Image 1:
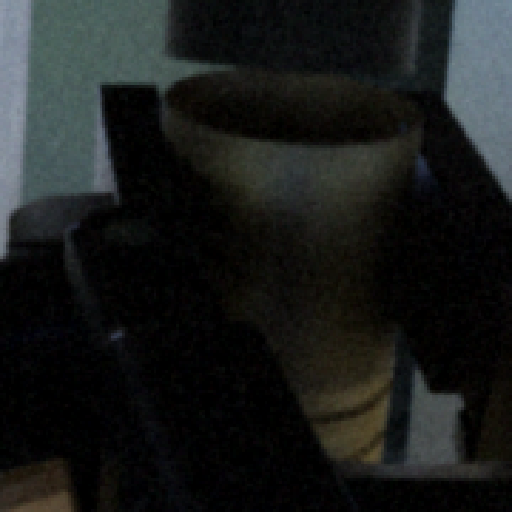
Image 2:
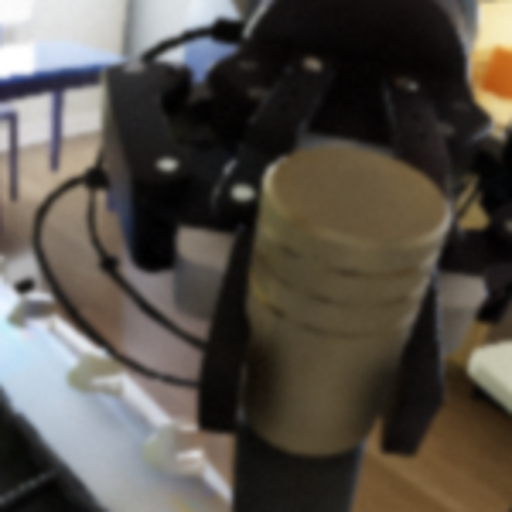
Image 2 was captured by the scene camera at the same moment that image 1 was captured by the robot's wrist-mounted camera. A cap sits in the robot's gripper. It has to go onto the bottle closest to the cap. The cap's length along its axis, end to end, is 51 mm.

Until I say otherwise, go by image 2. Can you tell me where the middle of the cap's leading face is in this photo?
[309, 399]
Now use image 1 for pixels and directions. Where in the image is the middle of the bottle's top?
[286, 61]
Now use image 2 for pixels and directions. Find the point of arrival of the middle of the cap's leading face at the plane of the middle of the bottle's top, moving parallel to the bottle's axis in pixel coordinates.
[307, 416]
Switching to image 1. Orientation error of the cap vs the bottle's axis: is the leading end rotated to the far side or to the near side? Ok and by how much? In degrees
near side, 11 degrees
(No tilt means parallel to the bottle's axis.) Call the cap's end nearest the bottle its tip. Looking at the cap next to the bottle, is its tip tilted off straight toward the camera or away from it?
Its tip is tilted off toward the camera.
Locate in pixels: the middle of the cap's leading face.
[291, 102]
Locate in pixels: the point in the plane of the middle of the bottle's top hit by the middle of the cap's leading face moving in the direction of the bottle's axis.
[295, 62]
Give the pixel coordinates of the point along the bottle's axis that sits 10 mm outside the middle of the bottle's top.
[279, 146]
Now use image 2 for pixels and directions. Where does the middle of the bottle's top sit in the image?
[303, 418]
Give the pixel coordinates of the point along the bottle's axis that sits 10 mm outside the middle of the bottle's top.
[308, 380]
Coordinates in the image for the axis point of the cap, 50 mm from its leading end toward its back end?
[359, 194]
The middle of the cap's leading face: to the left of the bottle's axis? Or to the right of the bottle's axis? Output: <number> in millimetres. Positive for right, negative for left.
+1
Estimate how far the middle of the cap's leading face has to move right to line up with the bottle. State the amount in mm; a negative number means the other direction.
-1
